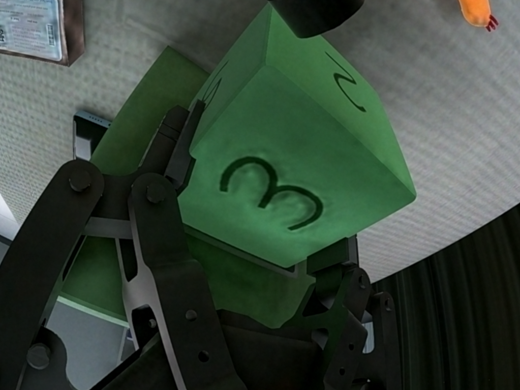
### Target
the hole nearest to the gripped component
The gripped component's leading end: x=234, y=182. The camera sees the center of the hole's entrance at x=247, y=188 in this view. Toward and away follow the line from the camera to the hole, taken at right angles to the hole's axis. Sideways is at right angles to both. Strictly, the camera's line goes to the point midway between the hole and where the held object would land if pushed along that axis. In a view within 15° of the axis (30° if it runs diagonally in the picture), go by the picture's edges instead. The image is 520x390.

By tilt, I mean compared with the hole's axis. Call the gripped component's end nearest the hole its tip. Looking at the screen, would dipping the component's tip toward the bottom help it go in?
No

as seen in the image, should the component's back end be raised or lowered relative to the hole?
it should be lowered.
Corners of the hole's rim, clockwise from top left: x=204, y=107, x=297, y=171, x=294, y=274, x=167, y=216
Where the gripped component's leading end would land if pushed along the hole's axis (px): x=231, y=185

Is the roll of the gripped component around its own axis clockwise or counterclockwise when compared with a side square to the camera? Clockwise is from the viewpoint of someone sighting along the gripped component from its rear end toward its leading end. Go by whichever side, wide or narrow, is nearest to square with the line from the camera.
Counterclockwise

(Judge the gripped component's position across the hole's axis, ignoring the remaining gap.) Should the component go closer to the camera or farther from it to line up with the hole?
Farther

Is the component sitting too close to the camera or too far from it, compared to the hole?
Too close
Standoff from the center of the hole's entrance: 3 mm
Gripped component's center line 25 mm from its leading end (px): x=268, y=155

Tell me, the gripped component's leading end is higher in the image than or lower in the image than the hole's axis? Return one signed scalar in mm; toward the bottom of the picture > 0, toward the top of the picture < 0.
-6

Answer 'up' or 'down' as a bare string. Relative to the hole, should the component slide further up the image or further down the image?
down
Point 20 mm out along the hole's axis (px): x=274, y=171

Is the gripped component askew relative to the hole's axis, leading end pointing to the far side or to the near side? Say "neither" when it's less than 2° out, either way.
neither

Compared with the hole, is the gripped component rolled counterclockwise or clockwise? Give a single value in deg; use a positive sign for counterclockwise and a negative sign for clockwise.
-0.3

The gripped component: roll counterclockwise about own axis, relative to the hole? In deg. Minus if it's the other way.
-0.3
